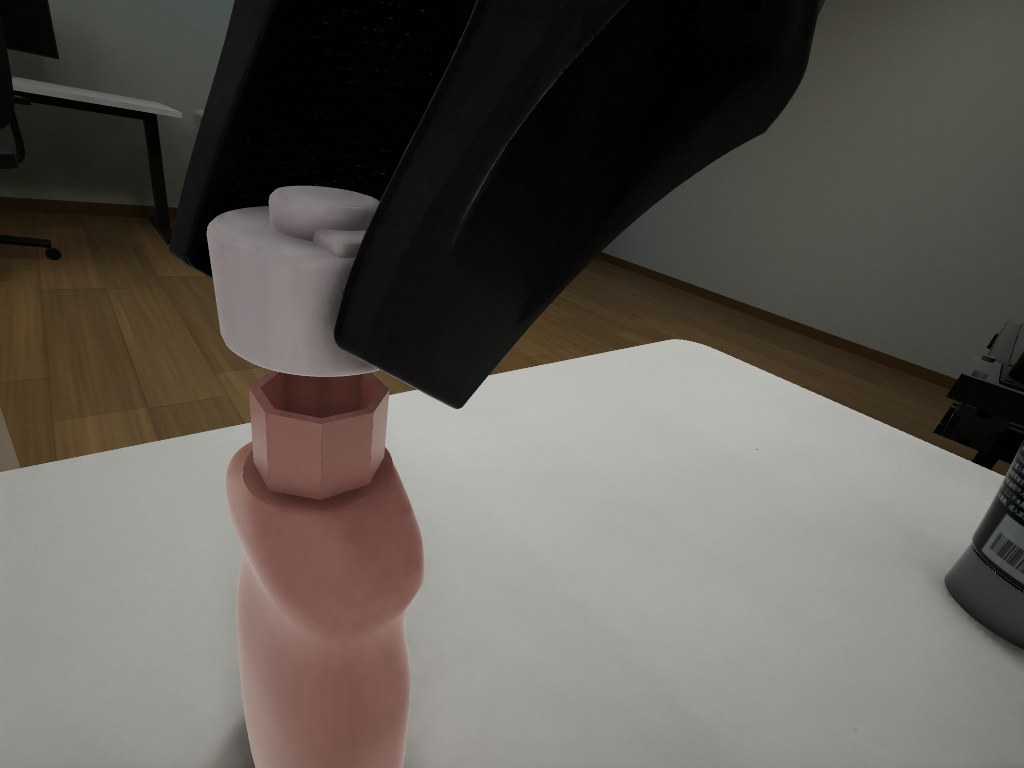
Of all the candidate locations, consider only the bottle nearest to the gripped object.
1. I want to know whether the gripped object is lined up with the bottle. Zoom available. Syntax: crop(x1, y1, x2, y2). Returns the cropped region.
crop(160, 170, 570, 580)
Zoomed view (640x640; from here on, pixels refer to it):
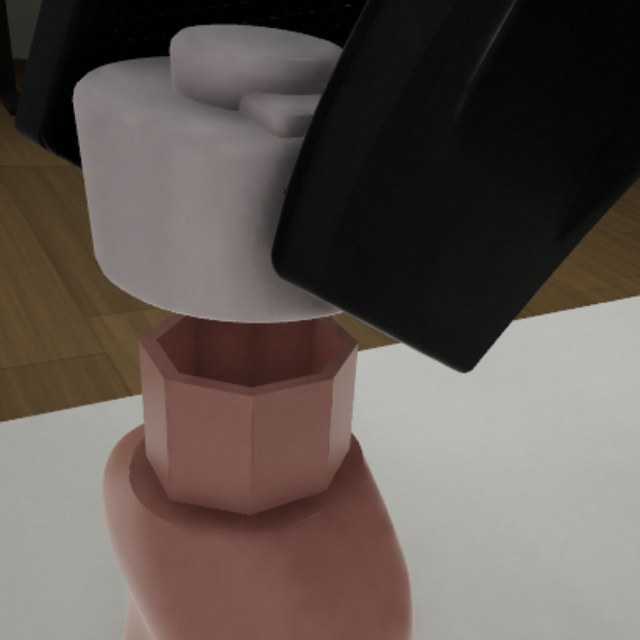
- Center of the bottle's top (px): [252, 340]
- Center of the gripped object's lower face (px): [263, 257]
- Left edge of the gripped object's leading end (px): [98, 254]
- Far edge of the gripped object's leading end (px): [263, 204]
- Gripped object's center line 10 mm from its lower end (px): [261, 146]
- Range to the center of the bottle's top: 8.0 cm
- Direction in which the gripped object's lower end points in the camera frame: [-0.16, 0.86, 0.48]
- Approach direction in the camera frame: [-0.19, 0.88, 0.44]
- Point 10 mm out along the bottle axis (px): [253, 247]
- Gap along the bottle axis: 11.1 mm
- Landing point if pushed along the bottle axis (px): [261, 365]
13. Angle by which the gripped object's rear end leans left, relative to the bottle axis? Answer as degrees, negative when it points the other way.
2
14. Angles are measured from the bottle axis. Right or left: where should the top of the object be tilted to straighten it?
right
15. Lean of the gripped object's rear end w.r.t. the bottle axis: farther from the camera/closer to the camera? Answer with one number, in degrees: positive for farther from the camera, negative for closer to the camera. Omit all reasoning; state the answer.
-2
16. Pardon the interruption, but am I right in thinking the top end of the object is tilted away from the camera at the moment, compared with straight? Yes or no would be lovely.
No
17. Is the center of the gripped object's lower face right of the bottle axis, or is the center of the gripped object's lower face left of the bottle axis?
Right
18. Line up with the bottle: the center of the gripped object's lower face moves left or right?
Left
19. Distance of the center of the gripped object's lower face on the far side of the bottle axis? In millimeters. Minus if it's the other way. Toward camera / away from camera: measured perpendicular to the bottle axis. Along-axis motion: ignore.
-4.9
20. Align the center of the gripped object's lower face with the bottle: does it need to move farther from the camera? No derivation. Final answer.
Yes
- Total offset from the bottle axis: 5.0 mm
